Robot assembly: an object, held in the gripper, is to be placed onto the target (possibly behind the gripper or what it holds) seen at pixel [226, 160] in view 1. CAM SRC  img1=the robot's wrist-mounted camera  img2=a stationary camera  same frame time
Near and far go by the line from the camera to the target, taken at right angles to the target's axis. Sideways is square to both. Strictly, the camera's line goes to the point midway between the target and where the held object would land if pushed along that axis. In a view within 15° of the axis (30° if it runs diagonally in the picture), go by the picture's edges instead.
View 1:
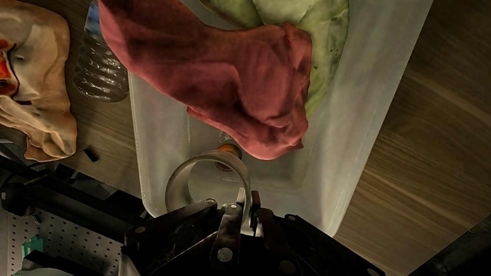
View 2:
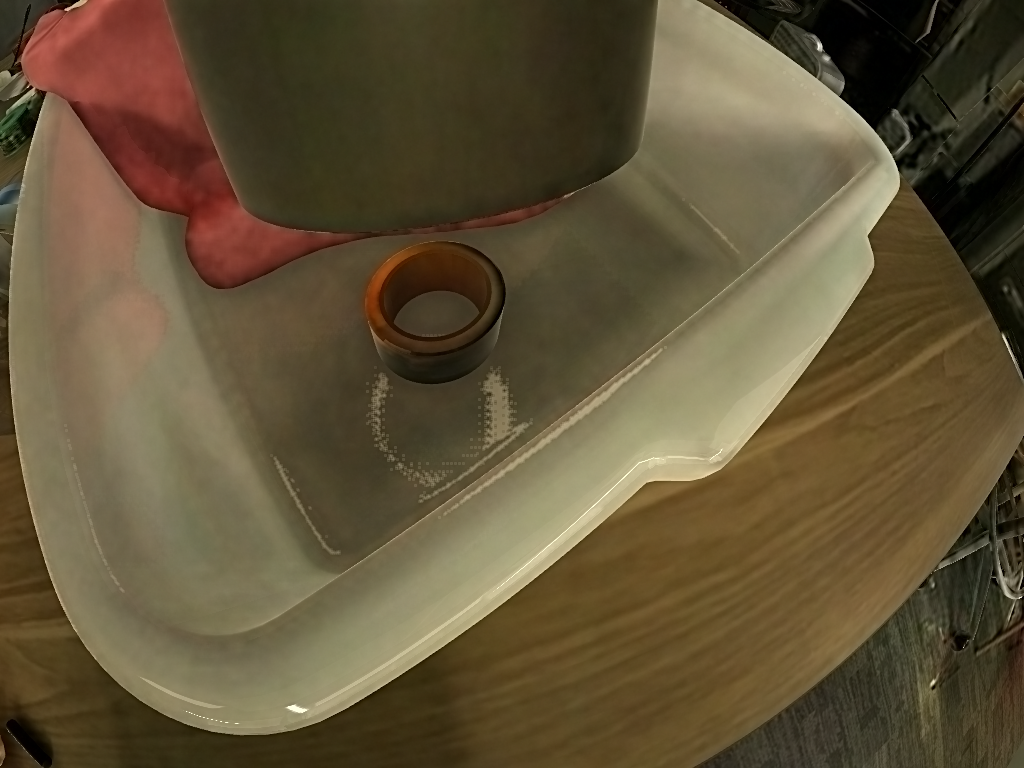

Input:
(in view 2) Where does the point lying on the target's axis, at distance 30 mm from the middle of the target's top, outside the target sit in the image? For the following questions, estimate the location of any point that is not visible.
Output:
(433, 231)
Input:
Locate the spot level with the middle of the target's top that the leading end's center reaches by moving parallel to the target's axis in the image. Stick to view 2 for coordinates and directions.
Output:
(435, 294)
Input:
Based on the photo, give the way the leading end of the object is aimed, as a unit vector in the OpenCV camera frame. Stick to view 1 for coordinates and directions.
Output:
[0.02, -0.04, 1.00]
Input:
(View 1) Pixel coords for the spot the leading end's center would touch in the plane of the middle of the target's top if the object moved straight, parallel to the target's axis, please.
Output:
(226, 160)
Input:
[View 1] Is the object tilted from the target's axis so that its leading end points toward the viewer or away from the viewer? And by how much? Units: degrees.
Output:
15° away
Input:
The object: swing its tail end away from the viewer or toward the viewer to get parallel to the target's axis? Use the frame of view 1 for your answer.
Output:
Away
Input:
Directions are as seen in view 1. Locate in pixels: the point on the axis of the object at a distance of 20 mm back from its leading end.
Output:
(213, 189)
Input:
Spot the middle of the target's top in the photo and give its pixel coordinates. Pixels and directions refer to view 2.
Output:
(435, 293)
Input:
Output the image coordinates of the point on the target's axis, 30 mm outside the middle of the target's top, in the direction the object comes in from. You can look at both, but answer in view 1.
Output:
(223, 169)
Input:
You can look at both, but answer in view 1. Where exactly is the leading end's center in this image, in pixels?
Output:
(217, 183)
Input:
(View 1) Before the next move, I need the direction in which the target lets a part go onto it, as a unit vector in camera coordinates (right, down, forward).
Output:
[0.06, -0.30, 0.95]
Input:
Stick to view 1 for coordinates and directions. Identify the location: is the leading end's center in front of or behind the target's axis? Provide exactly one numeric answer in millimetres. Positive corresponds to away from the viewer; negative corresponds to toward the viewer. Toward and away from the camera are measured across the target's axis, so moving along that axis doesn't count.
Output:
0
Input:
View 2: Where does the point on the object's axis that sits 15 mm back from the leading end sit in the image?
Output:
(422, 52)
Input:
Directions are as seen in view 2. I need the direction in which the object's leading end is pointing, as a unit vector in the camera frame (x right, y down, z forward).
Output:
[0.04, 0.58, 0.82]
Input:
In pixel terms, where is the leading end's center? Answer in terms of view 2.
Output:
(431, 118)
